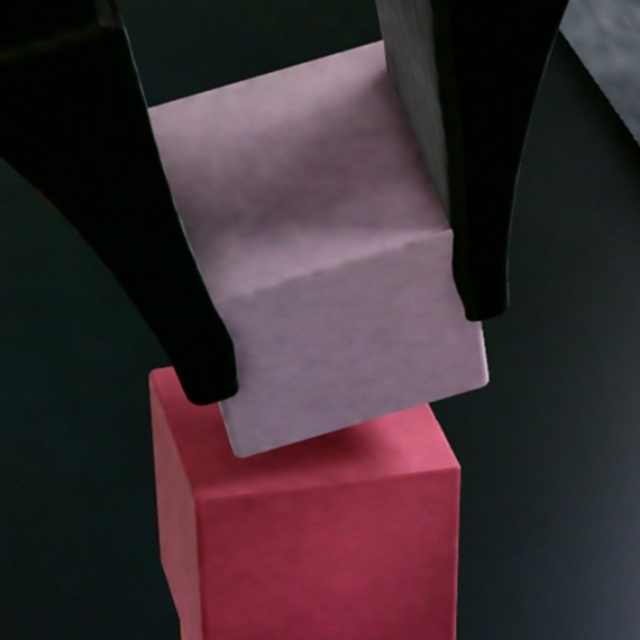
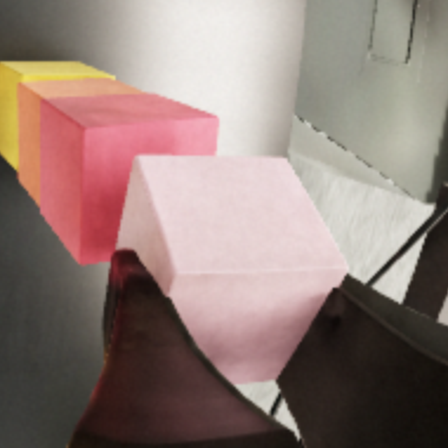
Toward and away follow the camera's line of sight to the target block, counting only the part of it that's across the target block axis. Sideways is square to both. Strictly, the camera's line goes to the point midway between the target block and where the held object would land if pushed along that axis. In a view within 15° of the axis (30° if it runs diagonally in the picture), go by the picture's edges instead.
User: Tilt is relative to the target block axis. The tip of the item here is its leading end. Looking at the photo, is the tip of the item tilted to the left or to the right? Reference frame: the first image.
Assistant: To the right.

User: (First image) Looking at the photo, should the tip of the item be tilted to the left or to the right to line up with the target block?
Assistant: To the left.

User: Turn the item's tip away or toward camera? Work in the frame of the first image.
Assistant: toward

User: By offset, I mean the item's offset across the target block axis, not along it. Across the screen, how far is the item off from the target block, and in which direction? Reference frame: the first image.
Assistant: 4.3 mm to the right
